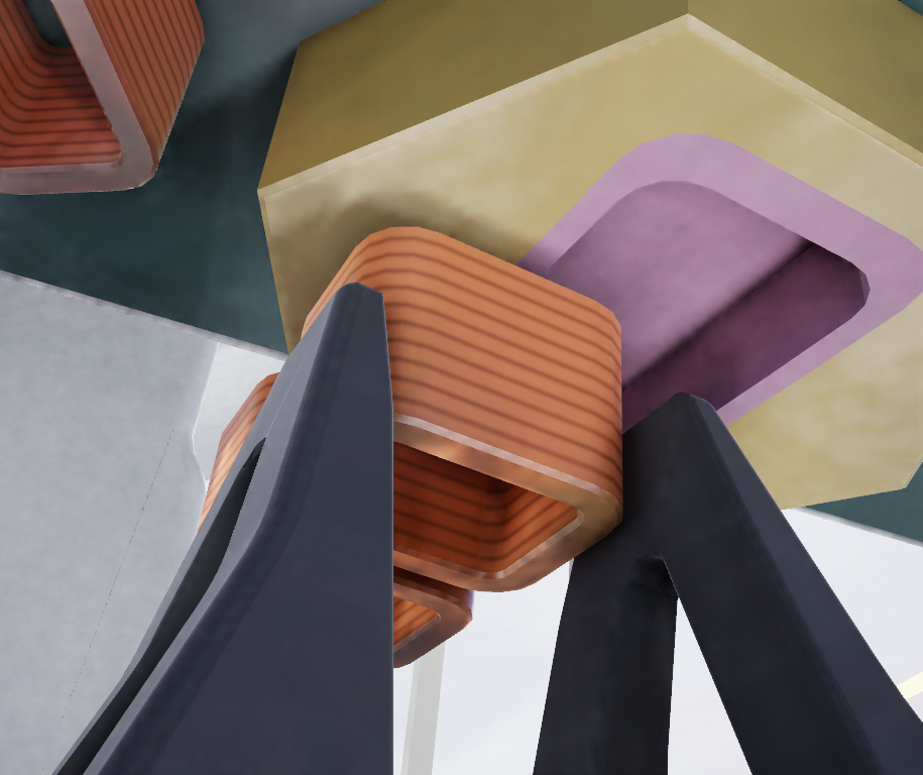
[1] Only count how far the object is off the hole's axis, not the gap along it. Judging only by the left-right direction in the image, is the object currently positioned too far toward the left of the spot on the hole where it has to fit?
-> Yes
